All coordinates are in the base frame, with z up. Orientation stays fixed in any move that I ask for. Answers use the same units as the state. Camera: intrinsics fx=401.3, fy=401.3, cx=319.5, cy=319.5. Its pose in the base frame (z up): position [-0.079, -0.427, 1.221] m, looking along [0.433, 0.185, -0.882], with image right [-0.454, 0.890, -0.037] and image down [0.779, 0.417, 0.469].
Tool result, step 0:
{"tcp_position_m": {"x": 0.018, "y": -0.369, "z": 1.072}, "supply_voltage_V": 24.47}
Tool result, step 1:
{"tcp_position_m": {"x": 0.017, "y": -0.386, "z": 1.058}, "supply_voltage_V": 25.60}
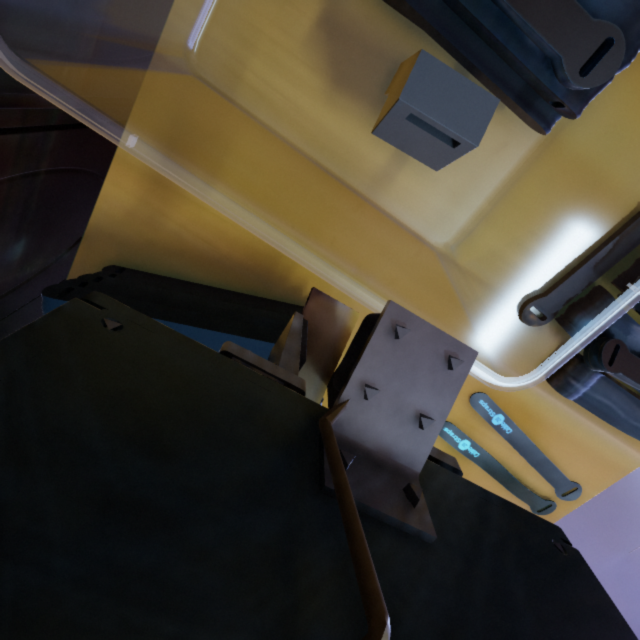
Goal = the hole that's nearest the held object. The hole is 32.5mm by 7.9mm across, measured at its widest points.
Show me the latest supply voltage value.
25.60 V
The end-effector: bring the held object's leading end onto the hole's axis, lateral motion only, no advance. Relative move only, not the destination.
{"x": 0.007, "y": 0.012, "z": -0.014}
